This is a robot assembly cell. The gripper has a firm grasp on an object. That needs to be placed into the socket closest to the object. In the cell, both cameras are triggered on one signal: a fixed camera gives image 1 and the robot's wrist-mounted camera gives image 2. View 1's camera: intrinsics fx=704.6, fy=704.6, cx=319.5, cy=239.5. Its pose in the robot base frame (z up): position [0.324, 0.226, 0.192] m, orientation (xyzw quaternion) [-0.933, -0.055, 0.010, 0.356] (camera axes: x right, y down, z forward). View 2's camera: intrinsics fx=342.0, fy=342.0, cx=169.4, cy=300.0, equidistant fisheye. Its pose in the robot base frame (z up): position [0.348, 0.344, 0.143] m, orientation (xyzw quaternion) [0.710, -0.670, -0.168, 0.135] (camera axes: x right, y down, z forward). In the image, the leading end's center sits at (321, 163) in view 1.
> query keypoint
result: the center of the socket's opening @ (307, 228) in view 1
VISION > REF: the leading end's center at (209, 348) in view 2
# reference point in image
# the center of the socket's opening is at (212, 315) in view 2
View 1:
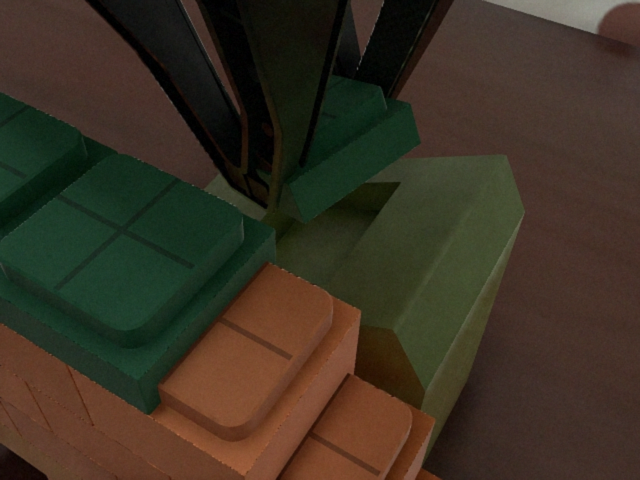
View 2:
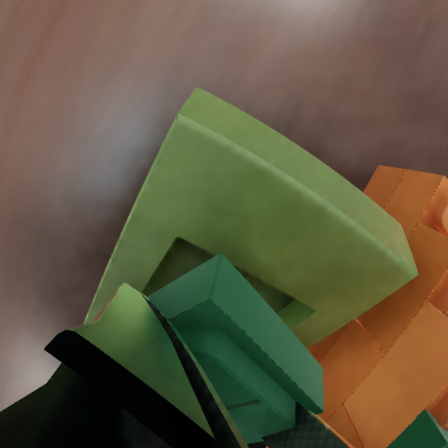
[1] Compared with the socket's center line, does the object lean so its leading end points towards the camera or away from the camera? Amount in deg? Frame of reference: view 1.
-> 2° away
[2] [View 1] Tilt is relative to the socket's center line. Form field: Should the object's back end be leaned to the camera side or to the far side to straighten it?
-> The back end should be leaned 2° to the far side.
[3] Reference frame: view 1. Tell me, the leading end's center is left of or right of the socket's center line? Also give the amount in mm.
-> 9 mm right
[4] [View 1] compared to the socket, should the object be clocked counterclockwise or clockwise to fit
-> counterclockwise
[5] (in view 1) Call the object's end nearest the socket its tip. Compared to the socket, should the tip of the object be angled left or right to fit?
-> Right.
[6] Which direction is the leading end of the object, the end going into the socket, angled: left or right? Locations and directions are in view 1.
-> left
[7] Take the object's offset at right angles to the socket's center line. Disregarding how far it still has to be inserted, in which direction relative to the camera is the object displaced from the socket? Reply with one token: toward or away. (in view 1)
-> toward
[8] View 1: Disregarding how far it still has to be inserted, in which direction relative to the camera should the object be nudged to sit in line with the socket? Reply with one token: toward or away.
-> away
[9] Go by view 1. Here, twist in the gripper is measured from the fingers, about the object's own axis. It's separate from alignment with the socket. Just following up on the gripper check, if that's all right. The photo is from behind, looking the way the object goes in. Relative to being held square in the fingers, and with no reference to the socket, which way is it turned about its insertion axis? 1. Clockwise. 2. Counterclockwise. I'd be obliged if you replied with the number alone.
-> 1
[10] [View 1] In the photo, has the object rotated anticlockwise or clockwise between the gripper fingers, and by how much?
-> It has rotated 9° clockwise between the fingers.
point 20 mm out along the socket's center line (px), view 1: (269, 158)
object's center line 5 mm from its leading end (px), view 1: (313, 144)
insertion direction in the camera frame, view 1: [0.41, 0.75, 0.52]
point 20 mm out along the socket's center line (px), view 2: (195, 392)
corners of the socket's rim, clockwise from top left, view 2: (177, 235), (316, 310), (234, 367), (125, 318)
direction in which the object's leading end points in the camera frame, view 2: [0.25, -0.69, 0.68]
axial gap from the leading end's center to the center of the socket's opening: 16 mm
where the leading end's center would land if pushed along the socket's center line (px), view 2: (221, 286)
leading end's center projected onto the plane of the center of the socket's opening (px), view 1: (349, 219)
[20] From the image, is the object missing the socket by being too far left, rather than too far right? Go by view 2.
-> No
